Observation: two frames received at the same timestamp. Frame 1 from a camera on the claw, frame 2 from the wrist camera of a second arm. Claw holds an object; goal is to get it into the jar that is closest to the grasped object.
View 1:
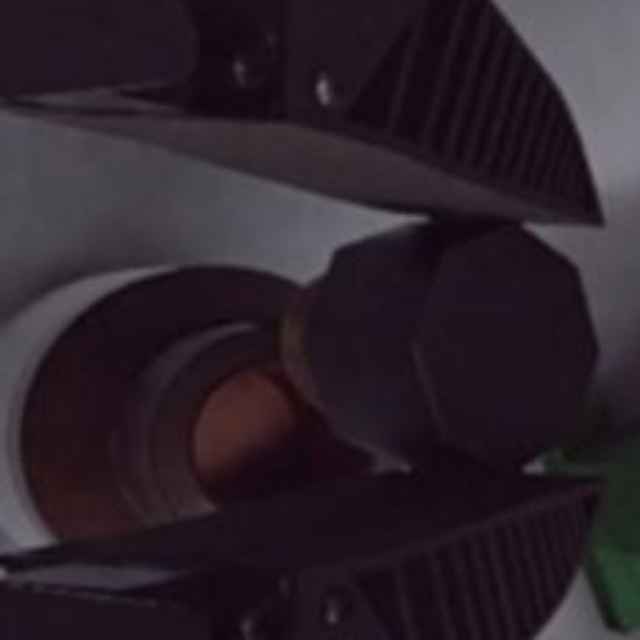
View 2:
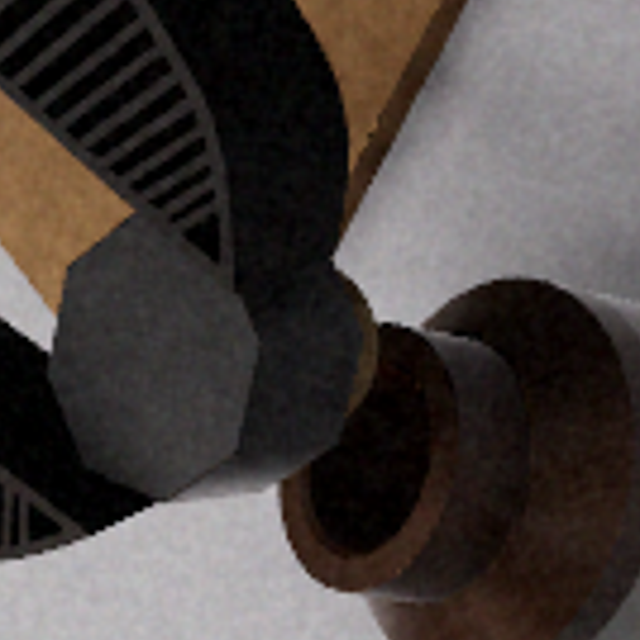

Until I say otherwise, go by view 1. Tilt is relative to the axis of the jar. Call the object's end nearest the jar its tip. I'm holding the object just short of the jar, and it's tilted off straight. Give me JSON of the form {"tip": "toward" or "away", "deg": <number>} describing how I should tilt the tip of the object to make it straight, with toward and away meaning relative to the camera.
{"tip": "away", "deg": 17}
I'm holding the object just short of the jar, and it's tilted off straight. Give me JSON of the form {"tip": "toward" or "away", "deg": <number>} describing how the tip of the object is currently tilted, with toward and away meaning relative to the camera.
{"tip": "toward", "deg": 17}
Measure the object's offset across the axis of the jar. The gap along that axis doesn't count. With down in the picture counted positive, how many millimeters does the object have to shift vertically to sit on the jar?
14.3 mm
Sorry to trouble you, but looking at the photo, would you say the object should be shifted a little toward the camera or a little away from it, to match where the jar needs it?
away
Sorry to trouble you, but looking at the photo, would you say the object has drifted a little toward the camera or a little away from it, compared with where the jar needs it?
toward
